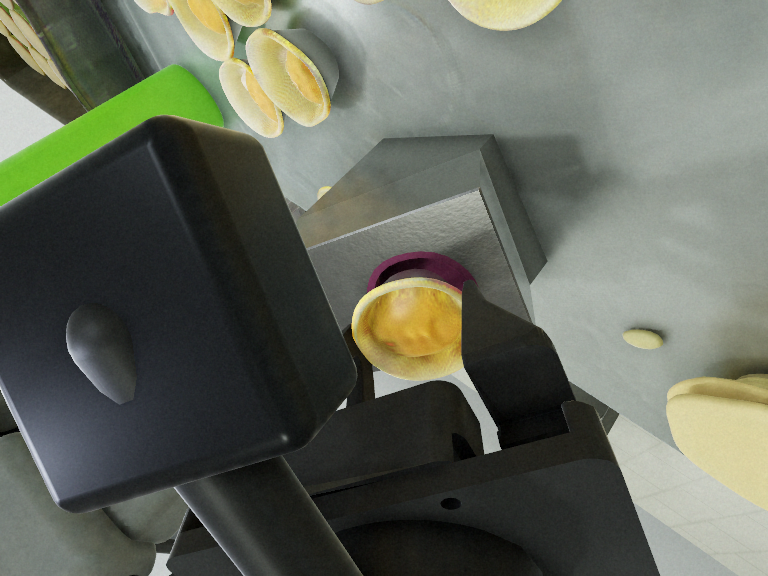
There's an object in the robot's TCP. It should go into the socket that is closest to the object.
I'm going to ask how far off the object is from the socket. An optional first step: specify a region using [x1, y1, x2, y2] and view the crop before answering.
[320, 200, 520, 400]
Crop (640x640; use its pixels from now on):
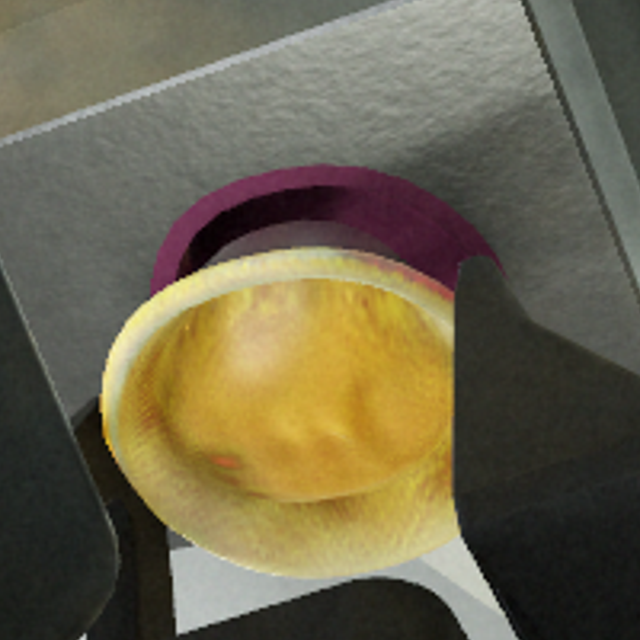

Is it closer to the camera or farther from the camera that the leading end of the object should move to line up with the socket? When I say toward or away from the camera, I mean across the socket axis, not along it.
Farther

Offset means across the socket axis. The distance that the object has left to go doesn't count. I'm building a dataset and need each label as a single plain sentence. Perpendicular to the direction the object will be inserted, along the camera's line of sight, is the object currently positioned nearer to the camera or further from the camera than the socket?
It is positioned nearer to the camera.

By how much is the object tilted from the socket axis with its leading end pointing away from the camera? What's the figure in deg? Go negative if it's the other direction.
+3

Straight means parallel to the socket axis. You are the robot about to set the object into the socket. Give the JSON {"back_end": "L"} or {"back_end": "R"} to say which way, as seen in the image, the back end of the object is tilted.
{"back_end": "R"}

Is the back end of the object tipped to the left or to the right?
right

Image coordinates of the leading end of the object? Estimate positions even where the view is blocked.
[306, 315]

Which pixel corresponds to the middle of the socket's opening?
[328, 321]

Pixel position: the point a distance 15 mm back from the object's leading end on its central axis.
[308, 385]

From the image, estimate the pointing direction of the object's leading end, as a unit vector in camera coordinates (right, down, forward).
[0.04, -0.57, 0.82]

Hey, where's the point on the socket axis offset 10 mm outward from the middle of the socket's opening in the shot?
[321, 366]

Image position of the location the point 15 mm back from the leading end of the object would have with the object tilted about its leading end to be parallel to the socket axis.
[294, 388]

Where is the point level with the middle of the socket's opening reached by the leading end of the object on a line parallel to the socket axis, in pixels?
[311, 285]

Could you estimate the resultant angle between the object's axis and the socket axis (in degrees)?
7
